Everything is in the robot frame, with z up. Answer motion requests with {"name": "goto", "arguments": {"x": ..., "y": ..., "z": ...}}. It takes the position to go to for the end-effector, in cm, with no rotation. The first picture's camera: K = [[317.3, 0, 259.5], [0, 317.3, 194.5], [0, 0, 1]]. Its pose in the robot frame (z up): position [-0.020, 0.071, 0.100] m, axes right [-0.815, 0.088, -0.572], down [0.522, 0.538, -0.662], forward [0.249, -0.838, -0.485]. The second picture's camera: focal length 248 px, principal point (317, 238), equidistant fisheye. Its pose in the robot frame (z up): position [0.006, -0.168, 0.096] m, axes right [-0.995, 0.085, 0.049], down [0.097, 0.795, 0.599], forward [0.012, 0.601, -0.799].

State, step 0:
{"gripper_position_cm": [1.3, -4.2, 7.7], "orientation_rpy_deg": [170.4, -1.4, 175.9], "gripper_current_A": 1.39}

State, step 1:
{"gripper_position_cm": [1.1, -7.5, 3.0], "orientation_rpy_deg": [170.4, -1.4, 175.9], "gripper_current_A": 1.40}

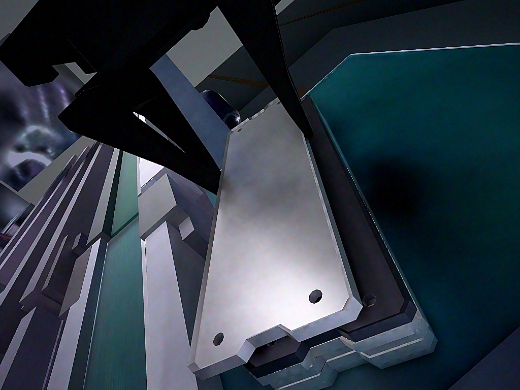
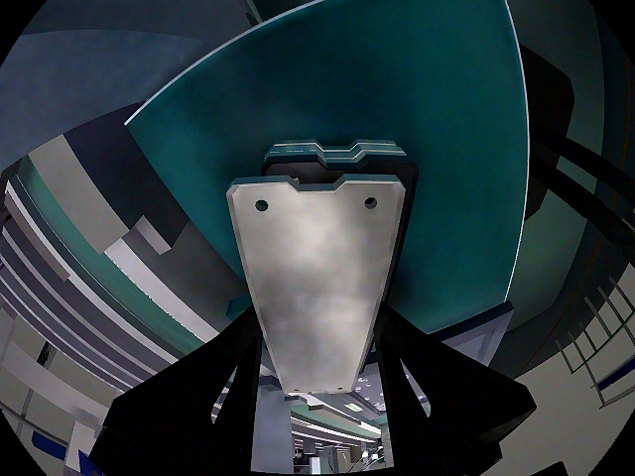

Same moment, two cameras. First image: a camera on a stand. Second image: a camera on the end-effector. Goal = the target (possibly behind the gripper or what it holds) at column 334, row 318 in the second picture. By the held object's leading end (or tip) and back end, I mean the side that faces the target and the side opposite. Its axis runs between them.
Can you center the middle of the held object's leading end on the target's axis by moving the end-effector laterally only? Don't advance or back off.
{"name": "goto", "arguments": {"x": 0.2, "y": -7.7, "z": 3.0}}
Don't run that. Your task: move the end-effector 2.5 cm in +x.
{"name": "goto", "arguments": {"x": 3.6, "y": -7.5, "z": 3.0}}
